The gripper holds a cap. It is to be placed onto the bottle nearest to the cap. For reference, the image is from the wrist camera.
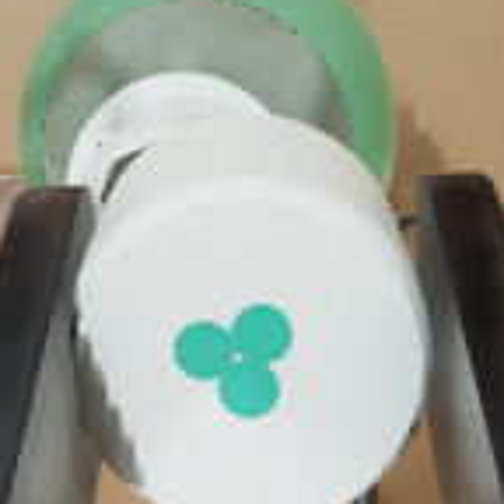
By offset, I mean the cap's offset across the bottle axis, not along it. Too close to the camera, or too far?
Too close.
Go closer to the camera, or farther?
Farther.
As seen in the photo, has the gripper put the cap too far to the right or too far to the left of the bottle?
It has put it too far to the right.
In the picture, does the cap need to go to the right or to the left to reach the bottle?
It needs to go to the left.
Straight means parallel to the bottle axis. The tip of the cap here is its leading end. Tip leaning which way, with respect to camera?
Toward the camera.
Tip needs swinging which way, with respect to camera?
Away from the camera.
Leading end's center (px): (247, 263)
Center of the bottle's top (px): (166, 229)
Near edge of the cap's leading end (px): (279, 116)
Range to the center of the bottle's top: 12.4 cm
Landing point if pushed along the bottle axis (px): (250, 204)
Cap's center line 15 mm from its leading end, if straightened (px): (243, 322)
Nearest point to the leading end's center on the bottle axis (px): (144, 292)
